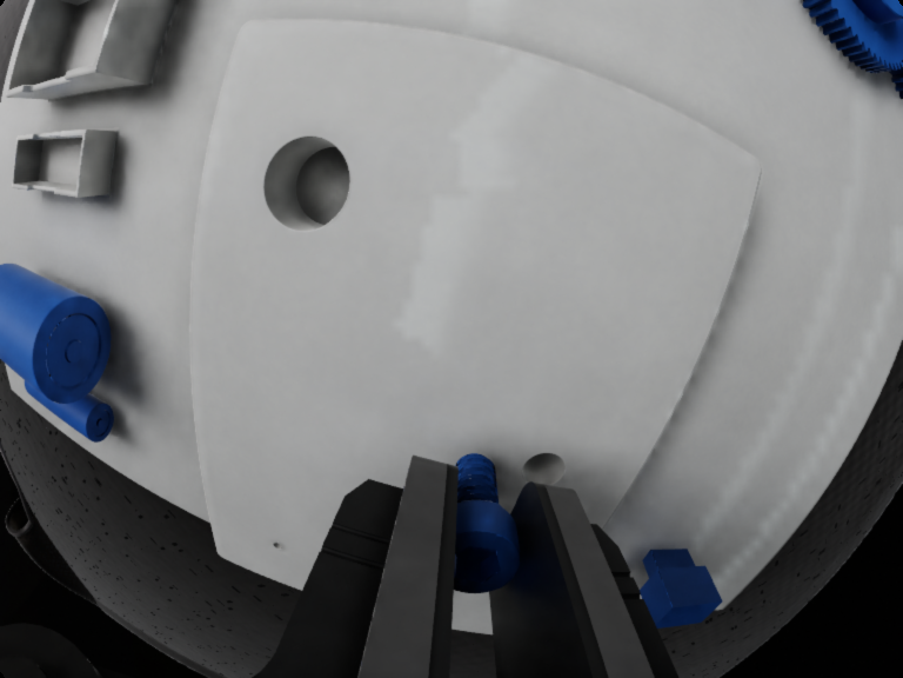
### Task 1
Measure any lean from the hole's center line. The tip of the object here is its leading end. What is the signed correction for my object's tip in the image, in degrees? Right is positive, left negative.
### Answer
2°
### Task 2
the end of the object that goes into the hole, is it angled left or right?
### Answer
left
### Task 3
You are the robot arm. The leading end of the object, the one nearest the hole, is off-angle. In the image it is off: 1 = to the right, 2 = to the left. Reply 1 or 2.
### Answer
2
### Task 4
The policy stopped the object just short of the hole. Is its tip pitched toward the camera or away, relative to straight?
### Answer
Its tip is pitched away from the camera.
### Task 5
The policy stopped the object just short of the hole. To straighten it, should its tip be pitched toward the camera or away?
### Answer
Its tip should be pitched toward the camera.
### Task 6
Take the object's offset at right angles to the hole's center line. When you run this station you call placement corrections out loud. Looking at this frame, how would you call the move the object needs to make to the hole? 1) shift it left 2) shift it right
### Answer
2
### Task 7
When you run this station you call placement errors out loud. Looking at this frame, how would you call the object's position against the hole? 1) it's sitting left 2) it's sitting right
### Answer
1
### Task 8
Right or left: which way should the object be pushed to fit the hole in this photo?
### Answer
It should be pushed to the right.
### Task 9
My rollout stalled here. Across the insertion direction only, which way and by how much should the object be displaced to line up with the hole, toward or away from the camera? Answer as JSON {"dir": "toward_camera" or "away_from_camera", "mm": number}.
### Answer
{"dir": "away_from_camera", "mm": 4}
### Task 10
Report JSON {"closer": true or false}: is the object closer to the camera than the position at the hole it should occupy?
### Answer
{"closer": true}
